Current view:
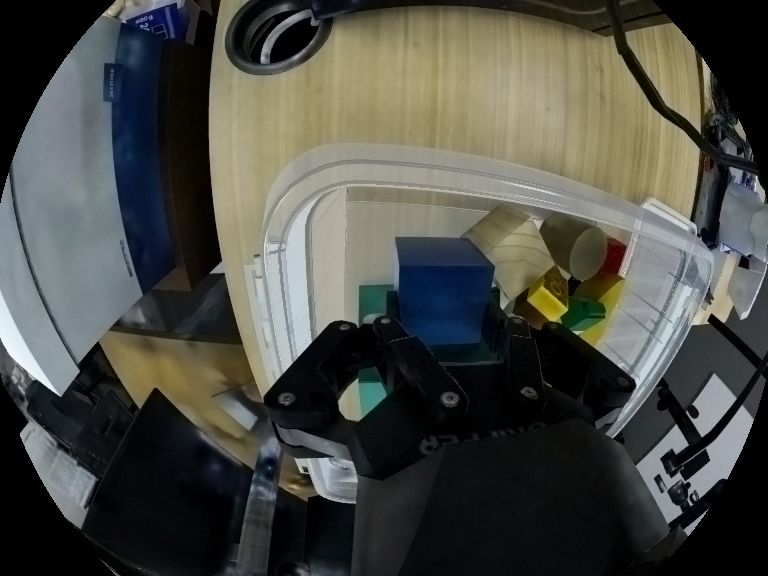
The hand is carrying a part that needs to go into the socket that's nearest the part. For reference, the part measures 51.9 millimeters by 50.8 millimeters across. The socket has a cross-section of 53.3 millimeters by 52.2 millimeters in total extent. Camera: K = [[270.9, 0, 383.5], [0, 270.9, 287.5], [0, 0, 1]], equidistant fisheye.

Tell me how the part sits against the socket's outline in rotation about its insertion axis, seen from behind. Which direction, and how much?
Clockwise, 4 degrees
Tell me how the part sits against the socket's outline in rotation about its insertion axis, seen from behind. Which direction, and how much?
Clockwise, 4 degrees
